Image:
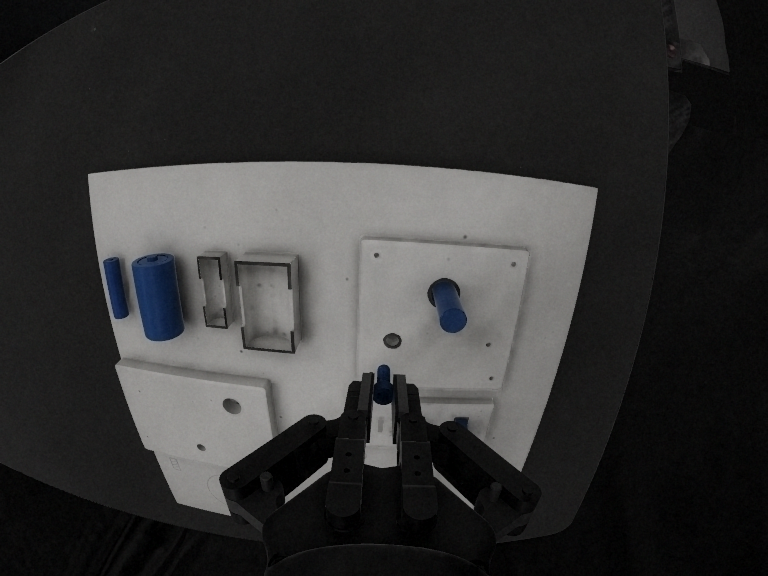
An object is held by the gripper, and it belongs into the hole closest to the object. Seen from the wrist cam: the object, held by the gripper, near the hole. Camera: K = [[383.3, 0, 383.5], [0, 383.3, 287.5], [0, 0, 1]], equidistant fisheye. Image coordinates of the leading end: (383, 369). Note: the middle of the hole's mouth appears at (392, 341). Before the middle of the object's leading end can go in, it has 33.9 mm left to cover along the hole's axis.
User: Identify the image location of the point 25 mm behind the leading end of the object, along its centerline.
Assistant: (383, 393)
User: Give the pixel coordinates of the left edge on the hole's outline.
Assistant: (386, 340)
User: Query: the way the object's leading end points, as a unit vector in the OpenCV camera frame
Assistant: [0.01, -0.37, 0.93]
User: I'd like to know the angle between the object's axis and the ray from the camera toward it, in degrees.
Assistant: 34 degrees
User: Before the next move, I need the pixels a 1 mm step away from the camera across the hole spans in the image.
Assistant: 1.2
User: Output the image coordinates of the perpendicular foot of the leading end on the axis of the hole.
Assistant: (392, 367)
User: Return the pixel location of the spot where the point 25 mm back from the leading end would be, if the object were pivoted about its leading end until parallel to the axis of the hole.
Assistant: (382, 394)
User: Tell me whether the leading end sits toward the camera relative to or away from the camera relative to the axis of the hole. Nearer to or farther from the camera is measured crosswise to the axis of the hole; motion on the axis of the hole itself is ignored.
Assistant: Away
